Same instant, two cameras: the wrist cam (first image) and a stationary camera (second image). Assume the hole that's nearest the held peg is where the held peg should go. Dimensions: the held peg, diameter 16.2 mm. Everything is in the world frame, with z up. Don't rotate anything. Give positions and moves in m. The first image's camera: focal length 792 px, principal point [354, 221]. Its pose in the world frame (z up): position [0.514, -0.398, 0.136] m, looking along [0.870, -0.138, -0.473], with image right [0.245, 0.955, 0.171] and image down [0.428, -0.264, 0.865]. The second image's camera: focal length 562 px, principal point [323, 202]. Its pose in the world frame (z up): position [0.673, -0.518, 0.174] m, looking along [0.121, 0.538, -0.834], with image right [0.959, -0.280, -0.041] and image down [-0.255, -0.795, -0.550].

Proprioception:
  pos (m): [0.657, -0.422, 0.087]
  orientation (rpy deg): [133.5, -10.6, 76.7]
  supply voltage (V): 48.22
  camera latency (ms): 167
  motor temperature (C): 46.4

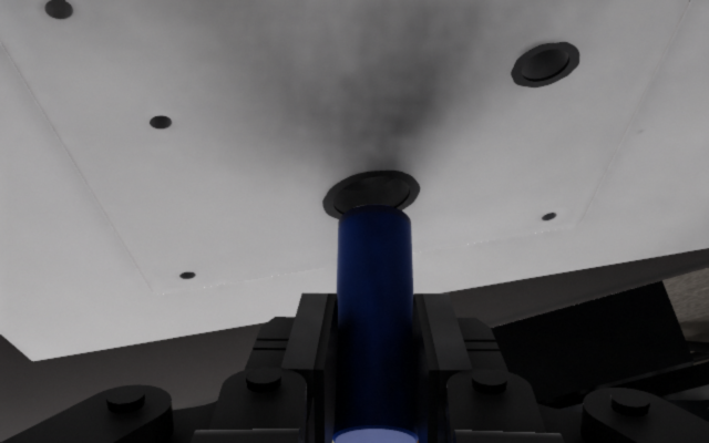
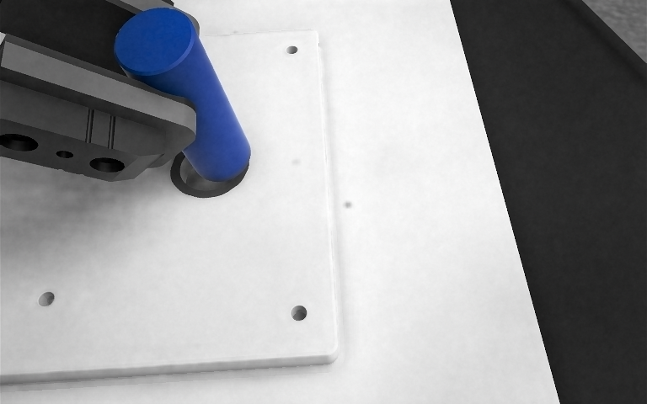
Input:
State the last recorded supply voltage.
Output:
48.22 V

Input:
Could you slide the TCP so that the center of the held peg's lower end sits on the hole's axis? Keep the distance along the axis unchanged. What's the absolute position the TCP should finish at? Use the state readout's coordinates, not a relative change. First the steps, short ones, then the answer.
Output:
Now at [0.657, -0.422, 0.087]
Move by [-0.004, 0.001, 0.000]
x: 0.657 - 0.004 = 0.653
y: -0.422 + 0.001 = -0.421
z: 0.087 + 0.000 = 0.087
Answer: [0.653, -0.421, 0.087]

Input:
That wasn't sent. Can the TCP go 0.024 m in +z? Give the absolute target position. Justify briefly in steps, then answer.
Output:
Now at [0.657, -0.422, 0.087]
Move by [0.000, 0.000, 0.024]
x: 0.657 + 0.000 = 0.657
y: -0.422 + 0.000 = -0.422
z: 0.087 + 0.024 = 0.111
Answer: [0.657, -0.422, 0.111]
